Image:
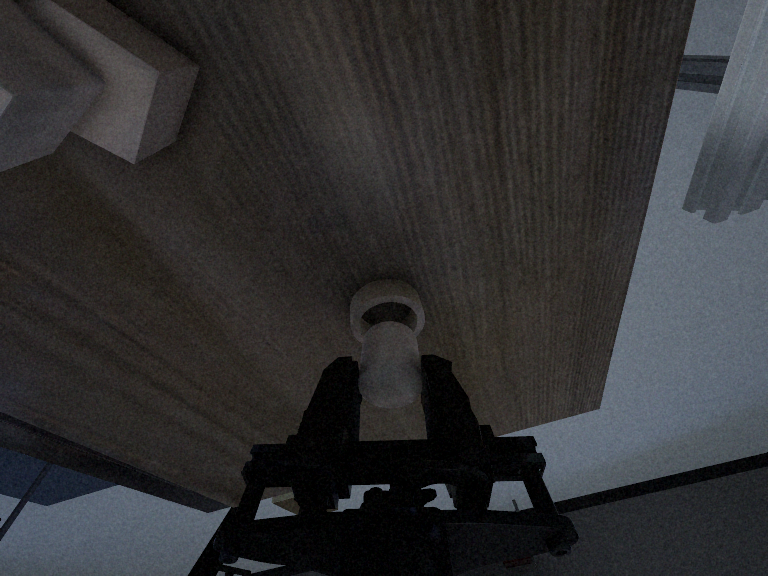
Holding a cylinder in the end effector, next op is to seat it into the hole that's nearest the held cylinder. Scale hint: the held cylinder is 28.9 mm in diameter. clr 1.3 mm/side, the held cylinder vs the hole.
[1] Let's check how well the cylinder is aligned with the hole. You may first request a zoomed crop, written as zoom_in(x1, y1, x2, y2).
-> zoom_in(290, 270, 440, 420)
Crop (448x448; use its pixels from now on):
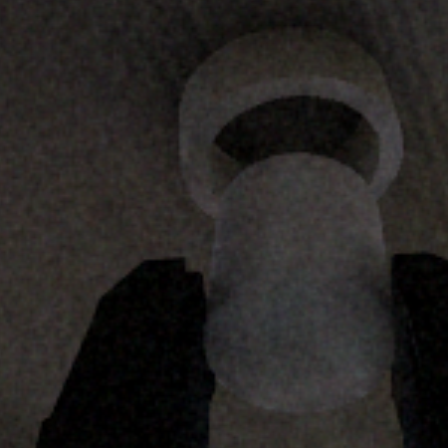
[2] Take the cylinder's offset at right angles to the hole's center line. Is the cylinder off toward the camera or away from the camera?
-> away from the camera
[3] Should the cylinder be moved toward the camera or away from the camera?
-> toward the camera
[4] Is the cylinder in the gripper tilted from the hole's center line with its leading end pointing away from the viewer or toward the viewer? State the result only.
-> away
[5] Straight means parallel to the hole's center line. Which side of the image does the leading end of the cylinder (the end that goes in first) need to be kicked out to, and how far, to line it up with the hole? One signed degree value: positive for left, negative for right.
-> 5.1°
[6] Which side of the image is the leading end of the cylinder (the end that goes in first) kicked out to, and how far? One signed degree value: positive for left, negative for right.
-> -5.1°
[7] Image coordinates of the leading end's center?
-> [298, 220]
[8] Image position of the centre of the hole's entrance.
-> [294, 163]
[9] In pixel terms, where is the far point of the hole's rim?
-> [303, 220]
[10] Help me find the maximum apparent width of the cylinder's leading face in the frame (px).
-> 163
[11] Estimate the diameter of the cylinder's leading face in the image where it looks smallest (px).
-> 131
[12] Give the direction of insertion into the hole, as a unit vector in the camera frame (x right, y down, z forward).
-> [-0.11, -0.62, 0.78]
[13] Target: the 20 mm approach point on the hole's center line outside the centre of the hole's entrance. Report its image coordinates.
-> [308, 250]
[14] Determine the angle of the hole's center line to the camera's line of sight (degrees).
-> 46.0
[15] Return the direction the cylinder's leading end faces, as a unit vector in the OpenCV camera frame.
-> [0.01, -0.45, 0.89]
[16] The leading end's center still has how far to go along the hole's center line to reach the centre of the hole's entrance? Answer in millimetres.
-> 10 mm
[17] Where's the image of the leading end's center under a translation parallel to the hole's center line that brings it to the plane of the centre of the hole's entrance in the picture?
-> [291, 181]
